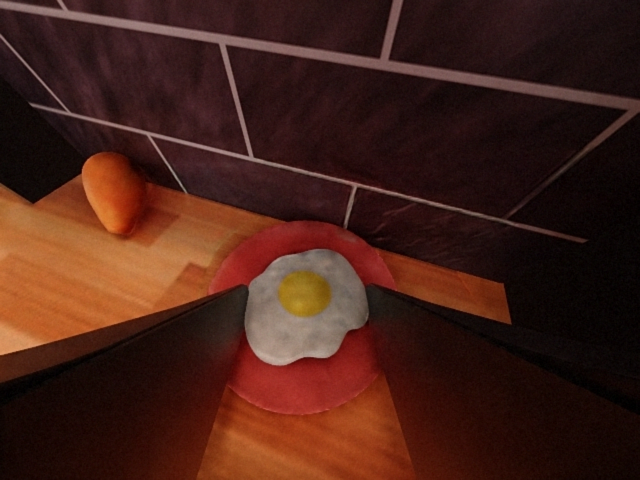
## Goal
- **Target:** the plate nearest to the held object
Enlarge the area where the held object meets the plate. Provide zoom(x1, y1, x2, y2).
zoom(100, 110, 470, 480)
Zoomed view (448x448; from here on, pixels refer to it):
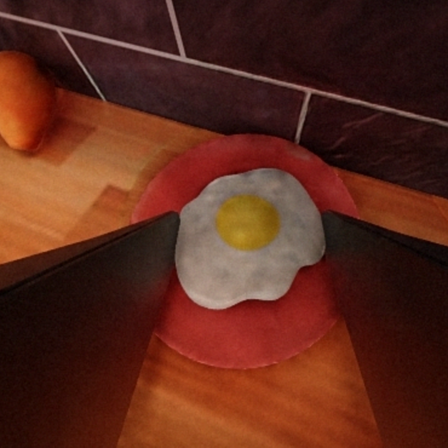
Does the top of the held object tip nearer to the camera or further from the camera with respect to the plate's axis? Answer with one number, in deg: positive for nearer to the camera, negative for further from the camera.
-8
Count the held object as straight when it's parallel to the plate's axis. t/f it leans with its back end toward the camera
false
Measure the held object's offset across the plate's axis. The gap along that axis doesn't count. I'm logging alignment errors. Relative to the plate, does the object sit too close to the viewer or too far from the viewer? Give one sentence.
It sits too close to the viewer.
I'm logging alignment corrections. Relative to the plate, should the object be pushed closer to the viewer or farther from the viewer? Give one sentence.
It should be pushed farther from the viewer.
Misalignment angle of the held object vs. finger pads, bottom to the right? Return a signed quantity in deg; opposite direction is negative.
0
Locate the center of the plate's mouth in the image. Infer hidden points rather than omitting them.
(250, 222)
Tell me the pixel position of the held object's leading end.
(249, 228)
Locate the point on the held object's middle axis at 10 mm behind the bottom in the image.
(249, 216)
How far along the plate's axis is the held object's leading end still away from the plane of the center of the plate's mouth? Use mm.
4.6 mm
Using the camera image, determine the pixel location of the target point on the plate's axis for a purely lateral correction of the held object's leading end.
(250, 218)
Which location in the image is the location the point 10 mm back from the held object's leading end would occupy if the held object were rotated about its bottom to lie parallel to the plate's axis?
(249, 219)
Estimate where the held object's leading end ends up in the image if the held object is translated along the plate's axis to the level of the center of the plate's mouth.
(249, 232)
